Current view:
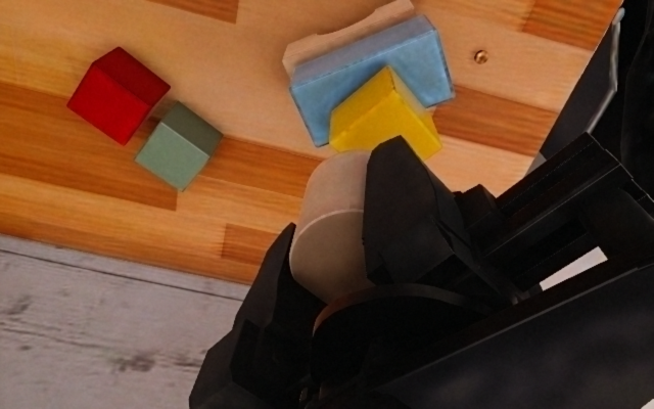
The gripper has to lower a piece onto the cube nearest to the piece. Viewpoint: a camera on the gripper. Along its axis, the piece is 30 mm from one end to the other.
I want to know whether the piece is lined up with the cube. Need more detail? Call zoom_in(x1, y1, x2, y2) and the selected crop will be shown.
zoom_in(190, 40, 550, 400)
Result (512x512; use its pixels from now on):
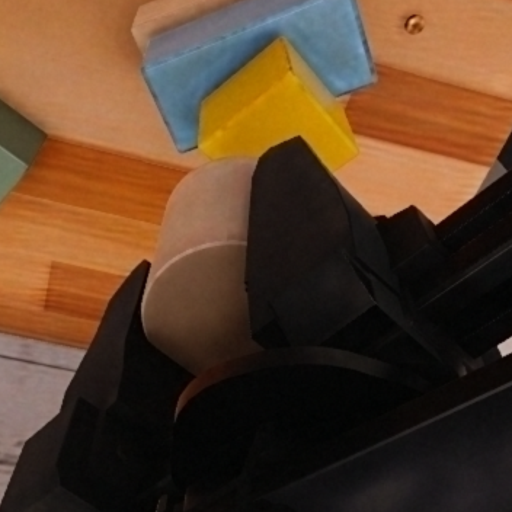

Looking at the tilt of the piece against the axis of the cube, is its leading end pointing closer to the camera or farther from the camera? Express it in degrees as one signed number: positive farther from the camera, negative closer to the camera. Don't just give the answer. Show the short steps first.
Leading end at (240, 222)
30 mm back along its center line: (237, 321)
If it were straight, that would be at (245, 327)
The difference has a component of 6.4 px closer to the camera
At about 4.98 px/mm, that's 6.4 / 4.98 = 1.3 mm
Its back end leans asin(1.3 / 30) = 2° that way, so its leading end points farther from the camera
Answer: 2

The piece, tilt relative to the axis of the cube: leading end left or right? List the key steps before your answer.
Leading end at (240, 222)
30 mm back along its center line: (237, 321)
If it were straight, that would be at (245, 327)
The difference has a component of 6.8 px left
At about 6.52 px/mm, that's 6.8 / 6.52 = 1.0 mm
Its back end leans asin(1.0 / 30) = 2° that way, so its leading end points right
Answer: right

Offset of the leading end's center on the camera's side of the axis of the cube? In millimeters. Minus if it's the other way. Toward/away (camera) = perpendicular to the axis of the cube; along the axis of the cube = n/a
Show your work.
Leading end at (240, 222), cube at (279, 151)
Gap along the axis ≈ 40.3 mm
Pushed straight on, it lands at (236, 134)
Its miss has a component of 21.9 px closer to the camera
Scale that way ≈ 3.71 px/mm
Offset = 21.9 / 3.71 = 5.9 mm
Answer: 5.9
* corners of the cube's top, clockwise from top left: (195, 148), (291, 70), (362, 154), (267, 221)
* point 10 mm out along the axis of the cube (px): (282, 170)
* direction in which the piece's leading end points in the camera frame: [0.08, -0.52, 0.85]
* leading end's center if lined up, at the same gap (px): (293, 243)
